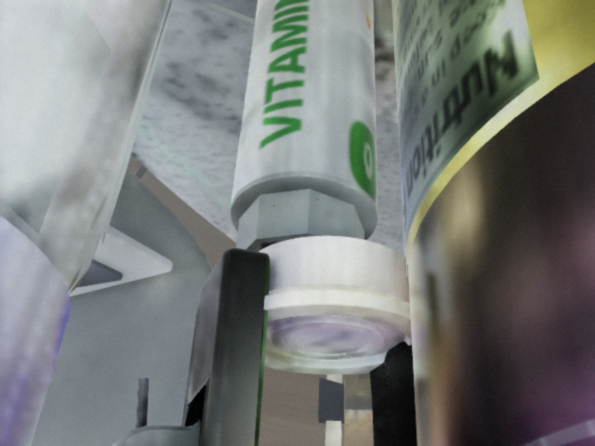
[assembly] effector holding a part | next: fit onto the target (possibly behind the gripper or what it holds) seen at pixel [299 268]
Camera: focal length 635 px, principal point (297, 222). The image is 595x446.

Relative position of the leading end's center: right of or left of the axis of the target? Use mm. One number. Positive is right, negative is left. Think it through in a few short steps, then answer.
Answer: Leading end at (327, 273), target at (299, 268)
Gap along the axis ≈ 2.9 mm
Pushed straight on, it lands at (327, 258)
Its miss has a component of 27.6 px right
Scale that way ≈ 5.59 px/mm
Offset = 27.6 / 5.59 = 4.9 mm
=> 4.9
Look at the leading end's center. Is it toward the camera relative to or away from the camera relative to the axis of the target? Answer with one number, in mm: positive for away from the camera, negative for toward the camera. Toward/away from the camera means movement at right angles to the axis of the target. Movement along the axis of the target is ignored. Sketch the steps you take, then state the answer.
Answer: Leading end at (327, 273), target at (299, 268)
Gap along the axis ≈ 2.9 mm
Pushed straight on, it lands at (327, 258)
Its miss has a component of 10.5 px toward the camera
Scale that way ≈ 2.76 px/mm
Offset = 10.5 / 2.76 = 3.8 mm
=> -3.8
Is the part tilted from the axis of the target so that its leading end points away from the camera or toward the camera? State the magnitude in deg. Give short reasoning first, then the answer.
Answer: If it were straight, the part would be seen about 61° from end-on
It's seen about 65° from end-on
Its tail end leans 65 - 61 = 4° away from the camera, so its leading end points toward the camera
=> toward, 4°
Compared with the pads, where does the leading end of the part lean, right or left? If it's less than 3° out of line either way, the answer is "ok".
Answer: ok
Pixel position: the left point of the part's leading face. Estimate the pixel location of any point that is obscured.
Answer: (245, 271)
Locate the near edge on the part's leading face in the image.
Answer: (331, 233)
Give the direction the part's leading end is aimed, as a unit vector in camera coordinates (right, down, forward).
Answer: [0.02, -0.87, 0.50]
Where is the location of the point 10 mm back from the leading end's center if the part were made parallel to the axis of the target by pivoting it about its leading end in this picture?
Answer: (326, 326)
